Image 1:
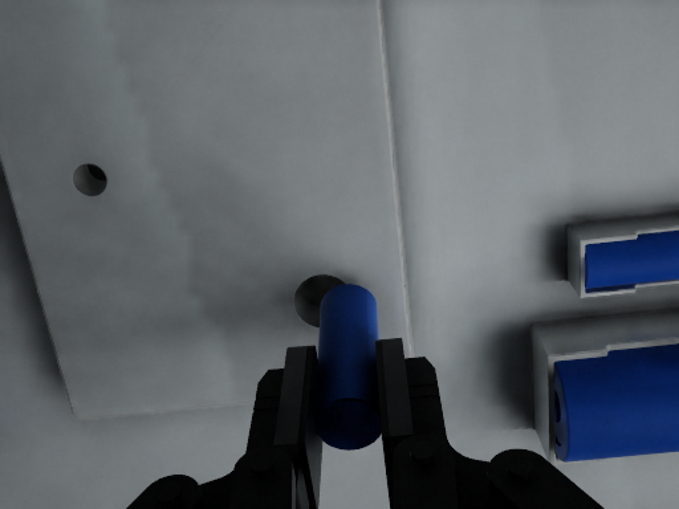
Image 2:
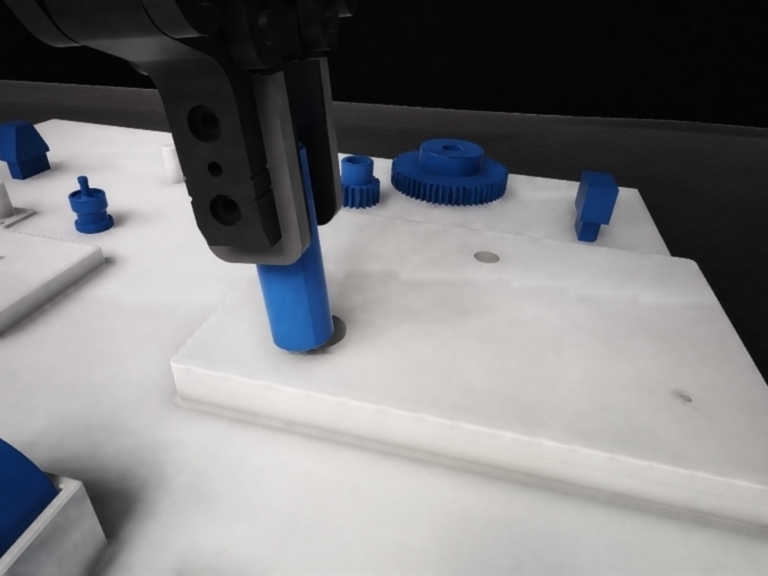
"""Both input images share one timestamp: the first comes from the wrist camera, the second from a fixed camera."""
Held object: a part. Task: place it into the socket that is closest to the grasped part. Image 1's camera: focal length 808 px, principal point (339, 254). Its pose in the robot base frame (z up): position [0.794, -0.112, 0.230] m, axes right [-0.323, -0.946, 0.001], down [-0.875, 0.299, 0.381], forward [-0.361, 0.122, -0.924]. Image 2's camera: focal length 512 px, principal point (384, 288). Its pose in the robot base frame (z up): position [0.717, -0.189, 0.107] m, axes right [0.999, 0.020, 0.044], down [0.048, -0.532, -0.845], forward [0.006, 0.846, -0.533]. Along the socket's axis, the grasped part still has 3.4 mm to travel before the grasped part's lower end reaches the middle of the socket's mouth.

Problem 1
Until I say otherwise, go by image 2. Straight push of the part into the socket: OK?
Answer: No. Swing the part's tail end 7° right and 4° closer to the camera, pivoting on its leading end. Shift the part 3 mm right and 6 mm farther from the camera. Then push it straight in.
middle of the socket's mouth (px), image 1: (323, 301)
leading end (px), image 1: (348, 306)
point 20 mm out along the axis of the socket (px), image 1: (321, 334)
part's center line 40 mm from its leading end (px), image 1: (349, 399)
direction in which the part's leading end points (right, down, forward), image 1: [0.01, -0.51, 0.86]
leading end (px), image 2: (303, 334)
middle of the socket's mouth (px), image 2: (316, 329)
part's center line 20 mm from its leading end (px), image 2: (290, 267)
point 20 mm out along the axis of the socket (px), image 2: (314, 267)
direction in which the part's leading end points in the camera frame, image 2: [0.08, 0.87, 0.48]
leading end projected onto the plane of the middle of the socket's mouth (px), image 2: (304, 344)
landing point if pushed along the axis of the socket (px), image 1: (348, 301)
